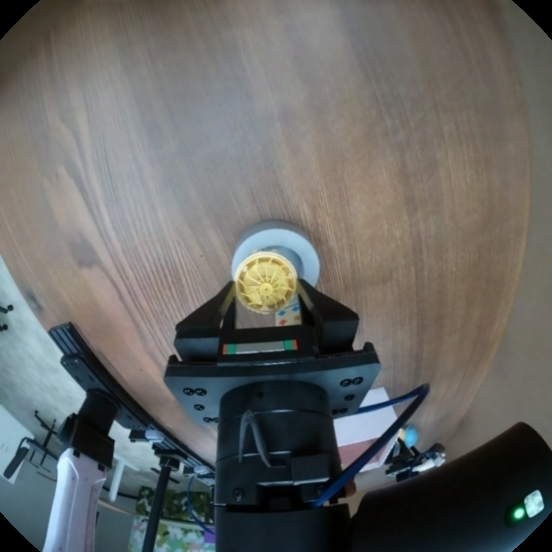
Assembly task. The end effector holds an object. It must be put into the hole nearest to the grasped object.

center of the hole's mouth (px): (276, 272)
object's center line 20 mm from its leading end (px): (266, 283)
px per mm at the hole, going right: 1.1
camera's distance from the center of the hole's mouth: 22.7 cm
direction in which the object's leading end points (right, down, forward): [-0.05, -0.26, 0.96]
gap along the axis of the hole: 9.0 mm
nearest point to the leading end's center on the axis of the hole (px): (276, 276)
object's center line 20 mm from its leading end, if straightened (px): (266, 287)
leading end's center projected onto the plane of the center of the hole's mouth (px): (265, 271)
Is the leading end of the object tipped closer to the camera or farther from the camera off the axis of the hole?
farther
